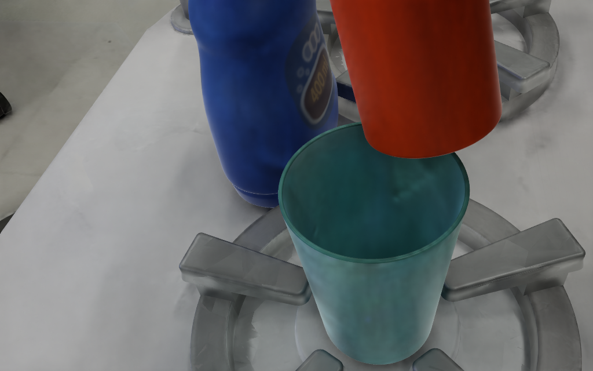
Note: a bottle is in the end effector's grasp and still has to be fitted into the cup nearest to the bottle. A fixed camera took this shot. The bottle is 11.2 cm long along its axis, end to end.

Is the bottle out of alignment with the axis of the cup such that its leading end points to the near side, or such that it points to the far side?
Near side
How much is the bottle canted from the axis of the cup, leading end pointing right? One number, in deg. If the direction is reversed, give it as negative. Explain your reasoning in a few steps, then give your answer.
Leading end at (431, 122)
30 mm back along its center line: (410, 11)
If it were straight, that would be at (437, 20)
The difference has a component of 26.4 px left
At about 4.53 px/mm, that's 26.4 / 4.53 = 5.8 mm
Its top leans asin(5.8 / 30) = 11° that way, so its leading end points right
Final answer: 11
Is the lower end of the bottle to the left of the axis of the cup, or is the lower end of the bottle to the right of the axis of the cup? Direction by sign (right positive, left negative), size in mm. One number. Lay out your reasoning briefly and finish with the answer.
Leading end at (431, 122), cup at (371, 183)
Gap along the axis ≈ 7.6 mm
Pushed straight in, it lands at (430, 143)
Its miss has a component of 58.6 px right
Scale that way ≈ 3.86 px/mm
Offset = 58.6 / 3.86 = 15.2 mm
Final answer: 15.2
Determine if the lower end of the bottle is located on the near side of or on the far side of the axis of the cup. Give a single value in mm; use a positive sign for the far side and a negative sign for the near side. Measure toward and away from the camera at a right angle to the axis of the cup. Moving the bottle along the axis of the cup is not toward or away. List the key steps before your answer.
Leading end at (431, 122), cup at (371, 183)
Gap along the axis ≈ 7.6 mm
Pushed straight in, it lands at (430, 143)
Its miss has a component of 40.6 px to the far side
Scale that way ≈ 2.75 px/mm
Offset = 40.6 / 2.75 = 14.8 mm
Final answer: 14.8
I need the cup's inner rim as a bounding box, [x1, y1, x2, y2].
[282, 123, 465, 258]
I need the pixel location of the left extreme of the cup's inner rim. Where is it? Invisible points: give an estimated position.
(282, 183)
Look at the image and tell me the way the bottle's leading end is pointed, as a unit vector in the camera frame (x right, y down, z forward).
[0.29, 0.79, 0.53]
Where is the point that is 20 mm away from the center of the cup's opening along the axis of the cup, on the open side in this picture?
(368, 126)
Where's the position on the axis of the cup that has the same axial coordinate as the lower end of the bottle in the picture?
(370, 163)
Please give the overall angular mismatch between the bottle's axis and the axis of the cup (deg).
17
